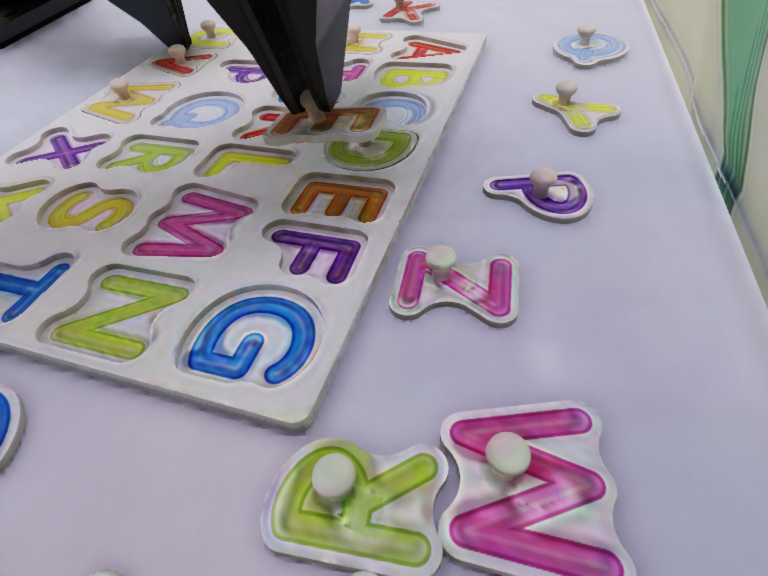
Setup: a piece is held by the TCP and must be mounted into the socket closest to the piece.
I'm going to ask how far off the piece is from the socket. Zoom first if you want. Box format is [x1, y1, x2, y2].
[230, 80, 420, 270]
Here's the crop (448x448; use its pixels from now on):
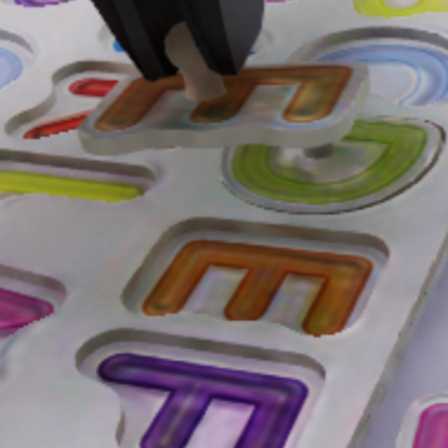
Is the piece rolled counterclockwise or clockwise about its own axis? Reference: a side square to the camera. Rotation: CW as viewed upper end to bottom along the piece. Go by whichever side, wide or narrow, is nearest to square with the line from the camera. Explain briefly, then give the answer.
Across its bottom, its midline runs from [102, 120] to [361, 110]
Square to the camera, that would run from [94, 137] to [361, 94]
So it's rolled about 19° clockwise
Final answer: Clockwise
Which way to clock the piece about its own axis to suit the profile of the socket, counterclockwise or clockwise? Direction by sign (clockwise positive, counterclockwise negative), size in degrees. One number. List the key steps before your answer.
Across its bottom, its midline runs from [102, 120] to [361, 110]
Matched to the socket, that would run from [108, 114] to [357, 116]
So it's rolled about 7° counterclockwise
Final answer: 7
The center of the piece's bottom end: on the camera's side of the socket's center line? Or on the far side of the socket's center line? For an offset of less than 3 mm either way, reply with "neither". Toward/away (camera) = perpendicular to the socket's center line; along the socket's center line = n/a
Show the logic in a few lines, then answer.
Bottom at [228, 115], socket at [256, 272]
Gap along the axis ≈ 31.4 mm
Pushed straight in, it lands at [255, 272]
Its miss has a component of 0.0 px towards the camera
Scale that way ≈ 3.13 px/mm
Offset = 0.0 / 3.13 = 0.0 mm
Final answer: neither
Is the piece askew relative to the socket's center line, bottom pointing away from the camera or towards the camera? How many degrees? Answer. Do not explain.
8° towards
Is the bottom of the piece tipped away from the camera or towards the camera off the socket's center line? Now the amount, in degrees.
8° towards
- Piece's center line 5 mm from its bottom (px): [223, 85]
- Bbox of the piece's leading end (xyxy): [84, 78, 369, 156]
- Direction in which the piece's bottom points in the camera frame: [0.11, 0.78, 0.62]
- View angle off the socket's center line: 55°
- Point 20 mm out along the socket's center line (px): [239, 176]
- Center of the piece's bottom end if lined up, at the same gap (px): [229, 115]
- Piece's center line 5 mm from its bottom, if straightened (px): [224, 87]
